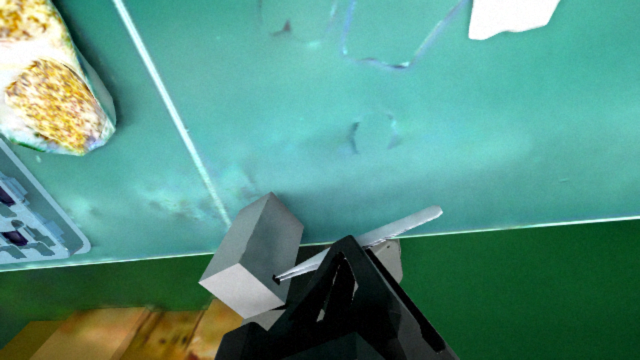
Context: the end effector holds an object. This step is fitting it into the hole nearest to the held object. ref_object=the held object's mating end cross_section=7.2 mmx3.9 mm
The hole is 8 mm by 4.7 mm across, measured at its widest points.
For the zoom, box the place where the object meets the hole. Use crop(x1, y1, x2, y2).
crop(220, 240, 320, 340)
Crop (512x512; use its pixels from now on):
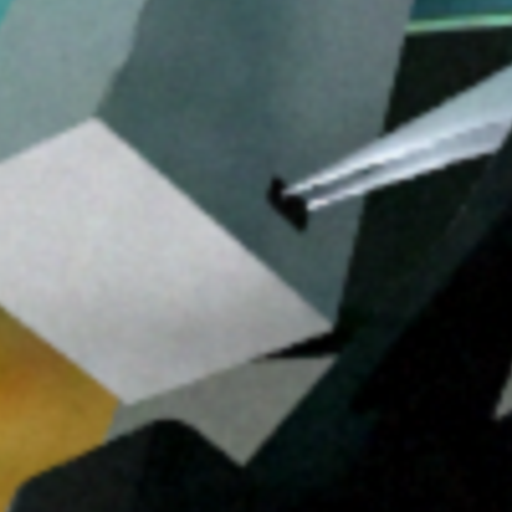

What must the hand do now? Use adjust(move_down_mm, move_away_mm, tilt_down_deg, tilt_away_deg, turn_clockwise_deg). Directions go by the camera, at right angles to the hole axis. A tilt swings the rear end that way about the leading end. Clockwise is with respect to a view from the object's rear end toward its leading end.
adjust(0.1, 1.9, 0, -1, 18)

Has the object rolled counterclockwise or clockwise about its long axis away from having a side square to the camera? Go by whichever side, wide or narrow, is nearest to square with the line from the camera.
Clockwise
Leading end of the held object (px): (296, 200)
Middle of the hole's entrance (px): (288, 204)
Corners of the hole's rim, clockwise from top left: (274, 172), (311, 207), (303, 236), (265, 201)
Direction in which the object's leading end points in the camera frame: [-0.81, 0.46, 0.37]
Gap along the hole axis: 3.0 mm
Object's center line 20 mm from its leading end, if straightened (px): (412, 151)
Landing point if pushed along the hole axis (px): (280, 207)
